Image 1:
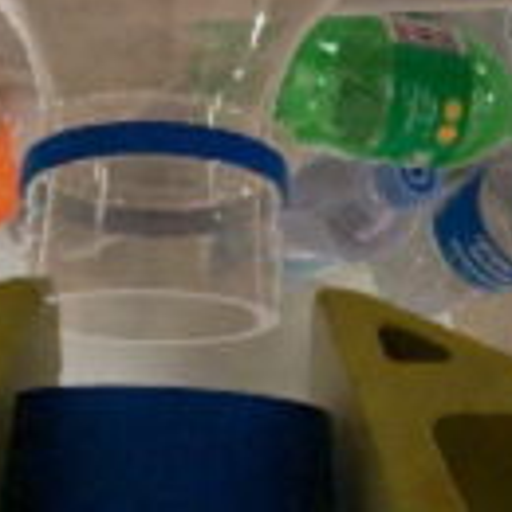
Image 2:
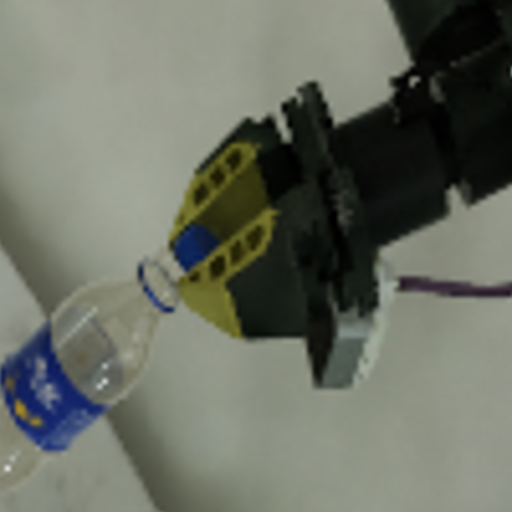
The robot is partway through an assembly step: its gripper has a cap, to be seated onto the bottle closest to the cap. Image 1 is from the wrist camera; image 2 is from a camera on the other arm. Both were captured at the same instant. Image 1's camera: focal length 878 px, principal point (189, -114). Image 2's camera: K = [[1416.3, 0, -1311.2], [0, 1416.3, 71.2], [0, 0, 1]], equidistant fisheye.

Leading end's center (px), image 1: (166, 410)
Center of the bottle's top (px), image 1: (149, 321)
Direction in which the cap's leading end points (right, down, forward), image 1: [0.04, -0.79, 0.61]
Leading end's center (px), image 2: (193, 264)
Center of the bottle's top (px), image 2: (175, 267)
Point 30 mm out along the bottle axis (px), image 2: (215, 224)
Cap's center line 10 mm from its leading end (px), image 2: (206, 249)
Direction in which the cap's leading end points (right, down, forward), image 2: [-0.02, 0.69, 0.72]
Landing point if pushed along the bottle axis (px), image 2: (183, 275)
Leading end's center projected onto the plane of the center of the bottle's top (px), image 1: (170, 311)
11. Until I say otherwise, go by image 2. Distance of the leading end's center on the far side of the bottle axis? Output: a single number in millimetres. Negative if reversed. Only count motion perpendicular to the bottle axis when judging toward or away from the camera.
1.5
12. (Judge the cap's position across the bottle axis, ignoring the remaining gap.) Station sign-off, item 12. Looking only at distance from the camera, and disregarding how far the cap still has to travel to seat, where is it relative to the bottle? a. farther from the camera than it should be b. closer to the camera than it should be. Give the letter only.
a
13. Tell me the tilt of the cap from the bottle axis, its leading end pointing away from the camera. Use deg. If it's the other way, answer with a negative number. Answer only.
-0.7
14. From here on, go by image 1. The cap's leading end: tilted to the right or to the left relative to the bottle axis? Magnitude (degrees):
0.6° right
